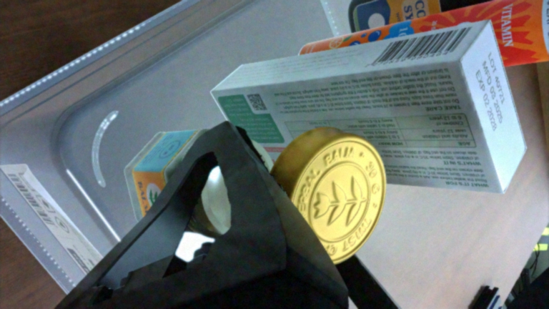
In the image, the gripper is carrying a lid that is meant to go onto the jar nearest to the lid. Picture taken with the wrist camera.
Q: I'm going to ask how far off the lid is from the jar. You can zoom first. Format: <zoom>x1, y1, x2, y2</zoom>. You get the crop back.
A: <zoom>160, 39, 430, 309</zoom>
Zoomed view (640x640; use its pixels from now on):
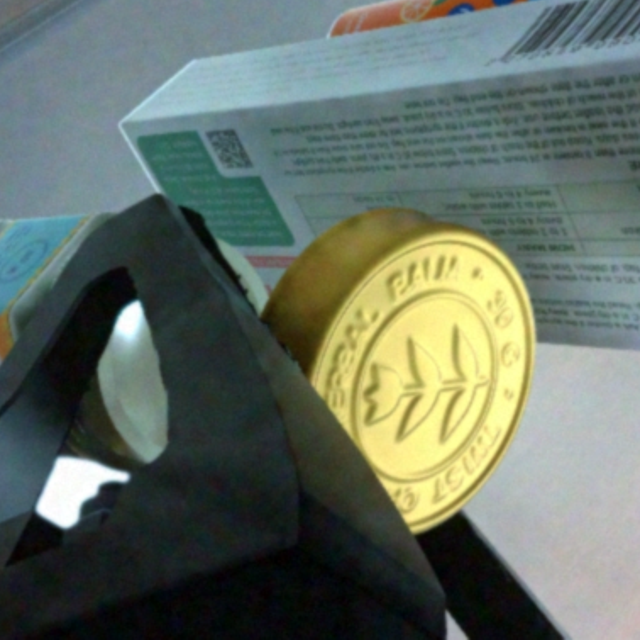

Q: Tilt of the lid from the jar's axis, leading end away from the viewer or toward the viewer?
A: away

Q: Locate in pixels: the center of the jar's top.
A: (193, 350)

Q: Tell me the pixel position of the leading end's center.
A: (372, 363)

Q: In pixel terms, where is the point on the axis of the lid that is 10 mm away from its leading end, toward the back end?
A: (427, 386)

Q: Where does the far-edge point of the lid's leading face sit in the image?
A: (477, 375)

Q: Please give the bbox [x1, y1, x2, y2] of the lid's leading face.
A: [241, 206, 483, 514]

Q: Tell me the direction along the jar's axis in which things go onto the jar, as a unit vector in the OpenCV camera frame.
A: [-0.70, 0.00, 0.71]

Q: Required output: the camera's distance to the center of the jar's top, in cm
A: 16.7 cm

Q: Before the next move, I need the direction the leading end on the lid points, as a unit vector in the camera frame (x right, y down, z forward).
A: [-0.58, -0.20, 0.79]

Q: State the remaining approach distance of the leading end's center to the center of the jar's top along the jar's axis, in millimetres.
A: 35.6 mm

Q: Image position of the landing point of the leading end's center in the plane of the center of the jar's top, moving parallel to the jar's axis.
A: (189, 350)
